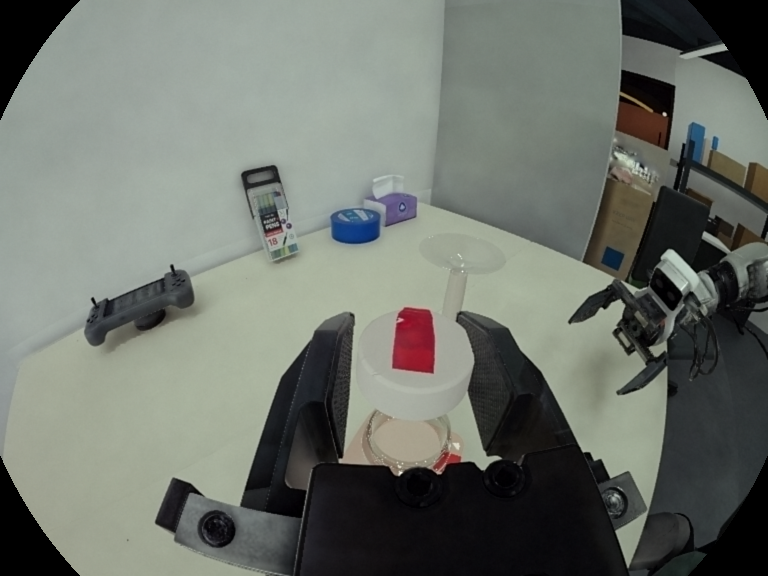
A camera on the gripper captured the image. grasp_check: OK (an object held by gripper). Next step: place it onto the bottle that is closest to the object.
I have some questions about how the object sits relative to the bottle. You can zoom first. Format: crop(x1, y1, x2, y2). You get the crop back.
crop(300, 310, 530, 540)
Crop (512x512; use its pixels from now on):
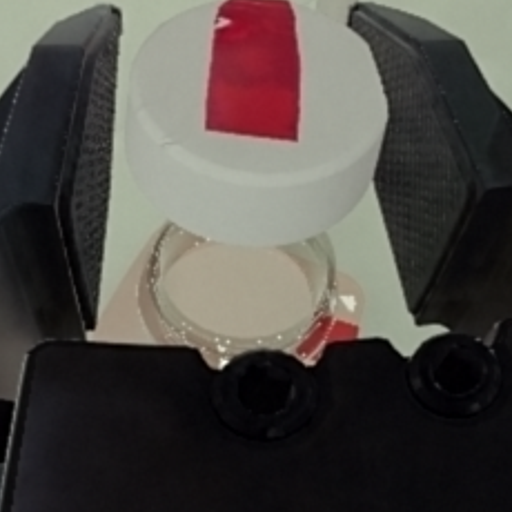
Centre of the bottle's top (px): (244, 259)
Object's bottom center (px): (252, 138)
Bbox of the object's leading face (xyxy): [125, 54, 376, 247]
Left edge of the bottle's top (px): (152, 243)
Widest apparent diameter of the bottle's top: 187 px
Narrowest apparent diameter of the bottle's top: 156 px
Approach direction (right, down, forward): [-0.02, 0.83, 0.55]
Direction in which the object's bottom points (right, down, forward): [-0.02, 0.83, 0.56]
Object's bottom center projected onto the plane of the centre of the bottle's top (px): (237, 236)

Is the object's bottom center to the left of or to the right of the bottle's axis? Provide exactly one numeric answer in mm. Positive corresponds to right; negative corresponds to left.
-2

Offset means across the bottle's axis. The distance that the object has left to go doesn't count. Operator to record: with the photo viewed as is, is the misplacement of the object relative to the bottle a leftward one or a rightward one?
Leftward

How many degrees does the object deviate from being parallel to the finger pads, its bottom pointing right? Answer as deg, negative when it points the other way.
-1

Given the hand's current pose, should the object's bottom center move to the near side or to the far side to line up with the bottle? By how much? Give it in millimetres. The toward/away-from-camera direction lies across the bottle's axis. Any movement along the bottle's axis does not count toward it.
5 mm to the near side

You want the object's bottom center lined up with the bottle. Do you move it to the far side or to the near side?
Near side
